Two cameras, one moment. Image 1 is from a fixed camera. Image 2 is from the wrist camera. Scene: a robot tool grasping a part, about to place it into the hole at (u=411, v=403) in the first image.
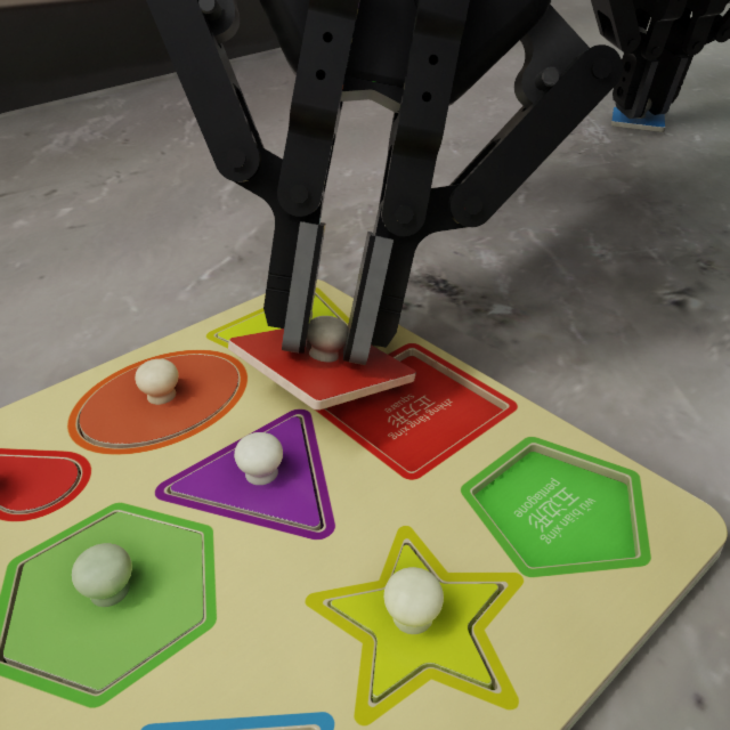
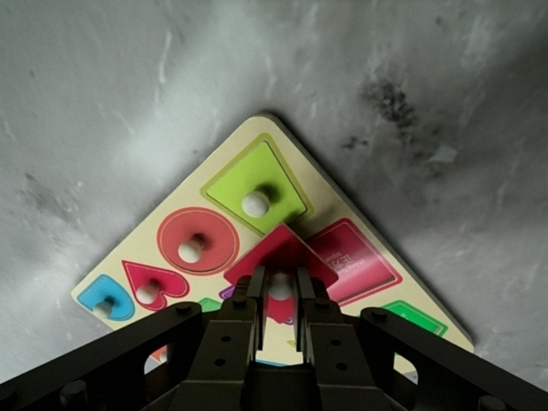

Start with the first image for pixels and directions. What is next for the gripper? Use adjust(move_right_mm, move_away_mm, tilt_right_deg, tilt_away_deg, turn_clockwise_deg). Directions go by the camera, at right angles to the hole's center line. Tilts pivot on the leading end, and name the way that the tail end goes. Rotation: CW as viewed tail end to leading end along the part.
adjust(27.9, -3.9, -12, -12, 2)
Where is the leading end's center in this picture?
(322,364)
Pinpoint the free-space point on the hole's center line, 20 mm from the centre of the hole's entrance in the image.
(413,352)
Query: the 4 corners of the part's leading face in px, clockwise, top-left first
(225,348), (326,328), (416,381), (315,411)
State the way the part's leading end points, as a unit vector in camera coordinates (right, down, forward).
[-0.19, 0.89, 0.42]
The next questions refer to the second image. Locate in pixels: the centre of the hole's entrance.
(337,269)
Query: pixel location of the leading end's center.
(280,273)
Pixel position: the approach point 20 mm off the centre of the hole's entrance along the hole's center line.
(334,297)
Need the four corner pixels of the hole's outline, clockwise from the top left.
(280,259), (345,221), (397,279), (330,307)
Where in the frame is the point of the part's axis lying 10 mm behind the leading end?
(280,285)
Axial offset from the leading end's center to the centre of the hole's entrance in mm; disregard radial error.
13.0 mm
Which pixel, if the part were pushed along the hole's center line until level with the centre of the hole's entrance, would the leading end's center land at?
(285,257)
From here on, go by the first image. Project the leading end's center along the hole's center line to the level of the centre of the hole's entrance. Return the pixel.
(324,397)
